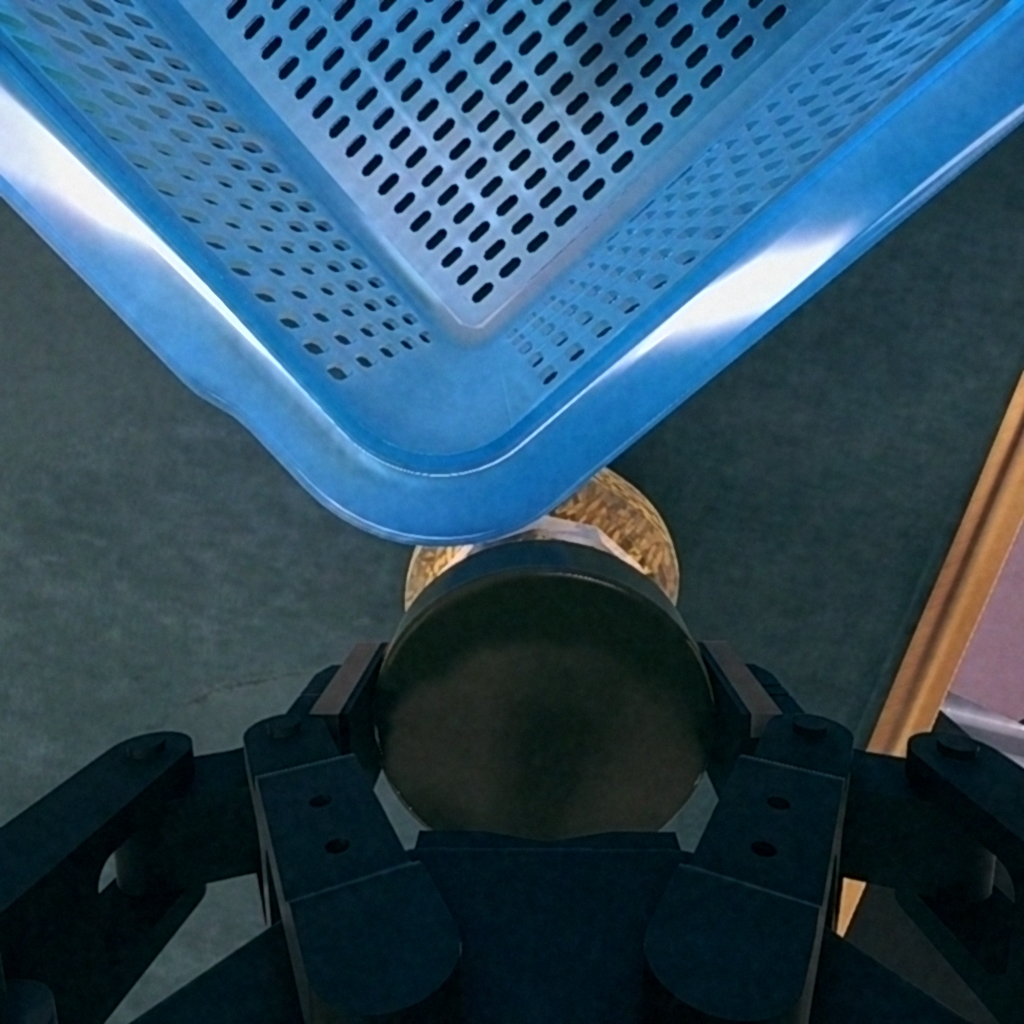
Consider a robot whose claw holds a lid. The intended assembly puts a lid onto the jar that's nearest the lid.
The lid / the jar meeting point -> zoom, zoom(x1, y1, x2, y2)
zoom(320, 390, 810, 880)
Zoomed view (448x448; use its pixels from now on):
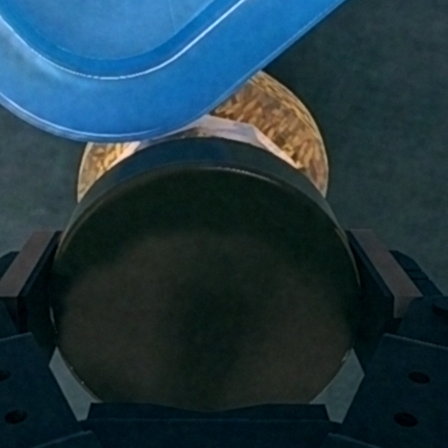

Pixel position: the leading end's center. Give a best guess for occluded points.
(202, 267)

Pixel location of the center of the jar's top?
(202, 237)

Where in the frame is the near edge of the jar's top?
(200, 127)

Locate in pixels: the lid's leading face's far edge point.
(205, 385)

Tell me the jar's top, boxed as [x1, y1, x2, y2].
[91, 128, 315, 337]

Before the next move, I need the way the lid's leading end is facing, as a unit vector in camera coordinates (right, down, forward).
[0.03, -0.28, 0.96]

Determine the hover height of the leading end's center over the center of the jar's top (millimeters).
16.0 mm

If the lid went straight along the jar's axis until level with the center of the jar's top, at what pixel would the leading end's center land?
(201, 238)

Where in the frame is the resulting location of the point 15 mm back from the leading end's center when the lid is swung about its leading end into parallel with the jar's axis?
(203, 301)

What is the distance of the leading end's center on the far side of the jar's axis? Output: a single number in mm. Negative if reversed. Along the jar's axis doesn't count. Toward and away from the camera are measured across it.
+0.4

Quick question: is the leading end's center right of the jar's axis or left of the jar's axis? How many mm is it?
Left, 0.3 mm

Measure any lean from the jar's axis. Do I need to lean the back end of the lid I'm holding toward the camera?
Yes.

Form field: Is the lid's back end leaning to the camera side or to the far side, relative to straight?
The back end leans 3.0° to the far side.

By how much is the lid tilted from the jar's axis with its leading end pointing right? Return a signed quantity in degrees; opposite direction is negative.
-0.2
